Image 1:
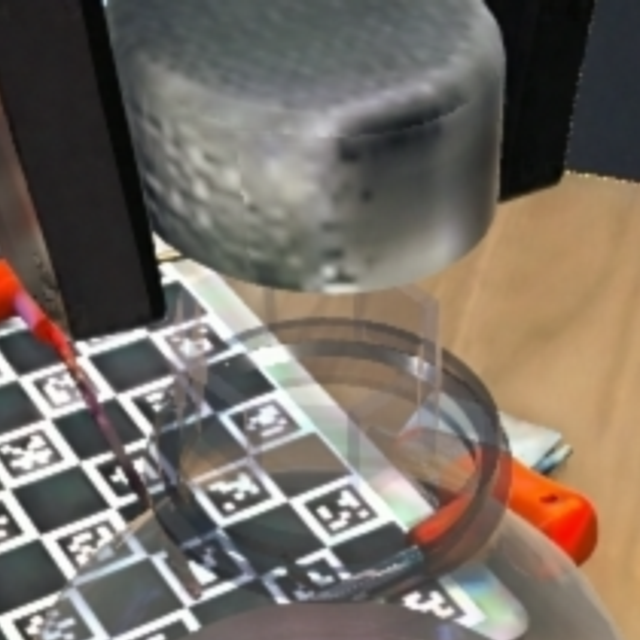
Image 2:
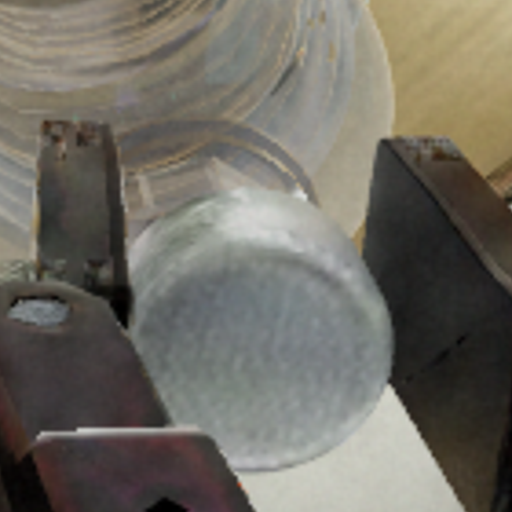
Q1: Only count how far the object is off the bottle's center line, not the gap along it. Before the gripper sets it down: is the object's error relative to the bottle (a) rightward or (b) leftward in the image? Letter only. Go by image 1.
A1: a
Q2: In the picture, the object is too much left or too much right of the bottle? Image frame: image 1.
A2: Too much right
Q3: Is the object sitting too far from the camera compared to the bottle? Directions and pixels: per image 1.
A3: Yes
